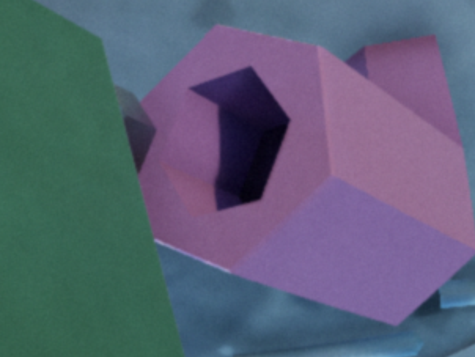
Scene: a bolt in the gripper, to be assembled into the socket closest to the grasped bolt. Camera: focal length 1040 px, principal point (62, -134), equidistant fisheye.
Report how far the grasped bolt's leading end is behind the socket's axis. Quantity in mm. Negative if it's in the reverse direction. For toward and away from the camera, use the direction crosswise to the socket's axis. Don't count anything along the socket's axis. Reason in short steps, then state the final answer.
Leading end at (112, 143), socket at (222, 141)
Gap along the axis ≈ 9.1 mm
Pushed straight in, it lands at (165, 167)
Its miss has a component of 39.2 px away from the viewer
Scale that way ≈ 7.14 px/mm
Offset = 39.2 / 7.14 = 5.5 mm
Answer: 5.5
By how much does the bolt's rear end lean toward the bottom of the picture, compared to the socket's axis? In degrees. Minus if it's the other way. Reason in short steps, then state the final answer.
Leading end at (112, 143)
10 mm back along its center line: (48, 114)
If it were straight, that would be at (47, 112)
The difference has a component of 1.2 px toward the bottom of the picture
At about 10.33 px/mm, that's 1.2 / 10.33 = 0.1 mm
Its rear end leans asin(0.1 / 10) = 1° that way, so its leading end points toward the top of the picture
Answer: 1
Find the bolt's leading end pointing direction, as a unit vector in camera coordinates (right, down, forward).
[0.65, 0.46, 0.60]
